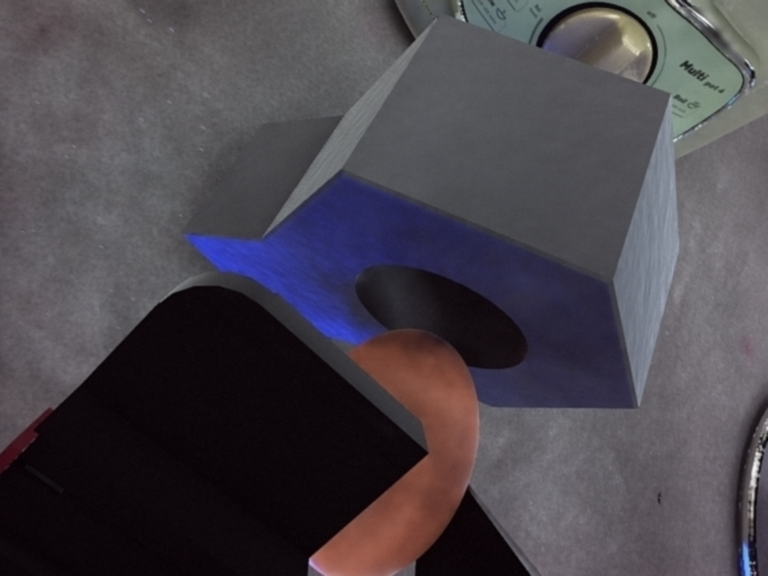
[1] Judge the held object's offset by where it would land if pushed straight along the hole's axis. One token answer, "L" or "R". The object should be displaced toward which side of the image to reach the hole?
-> L
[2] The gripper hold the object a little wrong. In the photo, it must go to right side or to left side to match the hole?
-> Left side
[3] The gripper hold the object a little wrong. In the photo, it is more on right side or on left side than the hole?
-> Right side
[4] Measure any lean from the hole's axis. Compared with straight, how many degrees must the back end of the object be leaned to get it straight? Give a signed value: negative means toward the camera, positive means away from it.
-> -4°
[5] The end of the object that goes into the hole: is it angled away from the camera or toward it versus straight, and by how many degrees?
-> Toward the camera, 4°
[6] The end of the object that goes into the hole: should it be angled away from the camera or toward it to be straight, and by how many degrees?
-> Away from the camera, 4°
